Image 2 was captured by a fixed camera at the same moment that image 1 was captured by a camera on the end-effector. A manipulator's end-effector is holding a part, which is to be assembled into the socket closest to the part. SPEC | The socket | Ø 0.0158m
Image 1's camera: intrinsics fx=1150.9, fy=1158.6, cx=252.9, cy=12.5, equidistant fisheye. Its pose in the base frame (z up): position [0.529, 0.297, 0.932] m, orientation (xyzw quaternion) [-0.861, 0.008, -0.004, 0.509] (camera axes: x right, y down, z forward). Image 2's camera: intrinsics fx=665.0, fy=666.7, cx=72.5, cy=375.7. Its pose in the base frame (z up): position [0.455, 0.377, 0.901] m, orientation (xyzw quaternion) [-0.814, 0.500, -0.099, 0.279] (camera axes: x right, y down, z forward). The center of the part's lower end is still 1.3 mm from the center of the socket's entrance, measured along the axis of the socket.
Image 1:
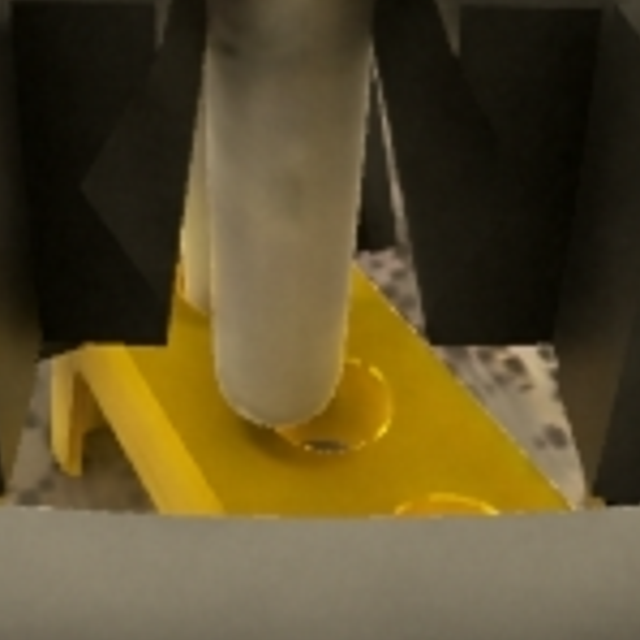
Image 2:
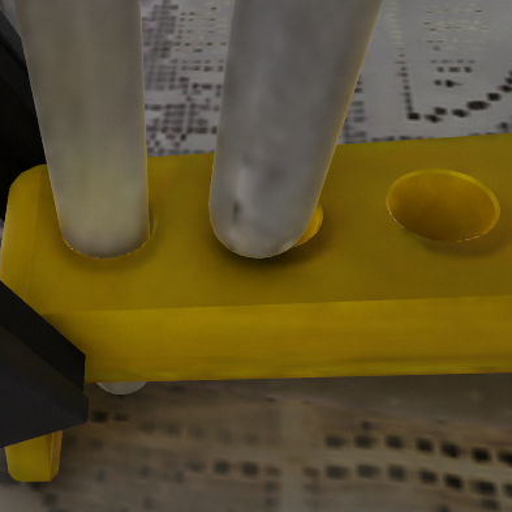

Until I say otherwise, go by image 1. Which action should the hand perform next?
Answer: Swing the part's top 3° further from the camera, pivoting on its lower end. Move the part 7 mm to the right. Then guide it straight in.
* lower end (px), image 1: (277, 393)
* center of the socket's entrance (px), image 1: (329, 400)
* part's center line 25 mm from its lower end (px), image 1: (282, 252)
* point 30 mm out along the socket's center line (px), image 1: (339, 219)
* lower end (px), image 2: (254, 233)
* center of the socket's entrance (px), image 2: (269, 213)
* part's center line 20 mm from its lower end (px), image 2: (278, 127)
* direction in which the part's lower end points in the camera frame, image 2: [0.07, 0.54, 0.84]
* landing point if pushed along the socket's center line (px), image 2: (253, 239)
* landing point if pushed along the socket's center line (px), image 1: (277, 400)

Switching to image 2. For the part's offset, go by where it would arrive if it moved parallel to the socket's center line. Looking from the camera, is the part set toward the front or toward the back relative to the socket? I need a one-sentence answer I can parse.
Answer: It is set toward the front.

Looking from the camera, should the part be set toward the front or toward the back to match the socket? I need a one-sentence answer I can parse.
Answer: It should be set toward the back.
